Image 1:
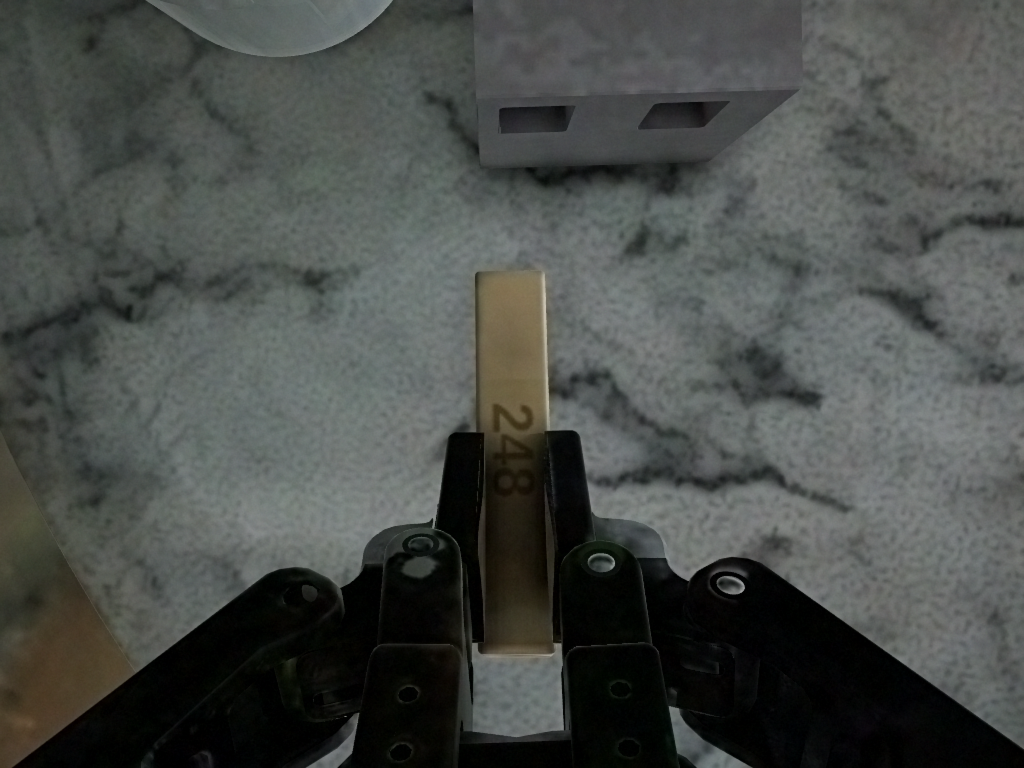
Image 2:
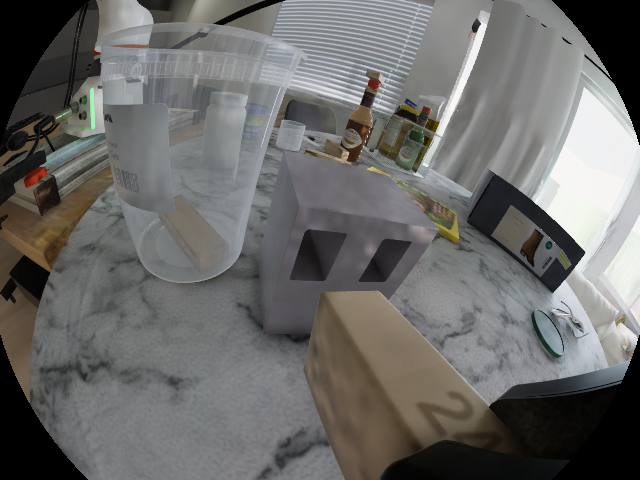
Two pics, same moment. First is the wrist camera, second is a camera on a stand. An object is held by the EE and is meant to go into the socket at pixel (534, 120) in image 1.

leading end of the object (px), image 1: (510, 292)
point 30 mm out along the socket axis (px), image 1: (539, 254)
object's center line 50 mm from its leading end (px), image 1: (512, 525)
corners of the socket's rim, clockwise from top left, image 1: (499, 107), (576, 105), (565, 131), (498, 133)
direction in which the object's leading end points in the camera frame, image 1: [-0.01, -0.96, 0.30]
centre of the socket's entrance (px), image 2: (316, 258)
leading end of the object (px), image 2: (338, 333)
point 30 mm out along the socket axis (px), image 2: (337, 325)
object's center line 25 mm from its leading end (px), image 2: (387, 423)
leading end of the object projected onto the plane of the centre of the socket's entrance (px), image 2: (307, 231)
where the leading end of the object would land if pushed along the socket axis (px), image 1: (504, 108)
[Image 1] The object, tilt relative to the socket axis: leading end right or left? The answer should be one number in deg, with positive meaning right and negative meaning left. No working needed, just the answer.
1
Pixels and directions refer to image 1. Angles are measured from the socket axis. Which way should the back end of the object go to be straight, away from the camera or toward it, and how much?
Away from the camera, 20 degrees.
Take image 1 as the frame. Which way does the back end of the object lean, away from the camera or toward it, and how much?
Toward the camera, 20 degrees.
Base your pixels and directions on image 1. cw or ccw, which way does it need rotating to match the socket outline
cw
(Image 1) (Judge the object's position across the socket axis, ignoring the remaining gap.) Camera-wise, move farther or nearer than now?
Farther
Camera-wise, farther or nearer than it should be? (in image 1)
Nearer
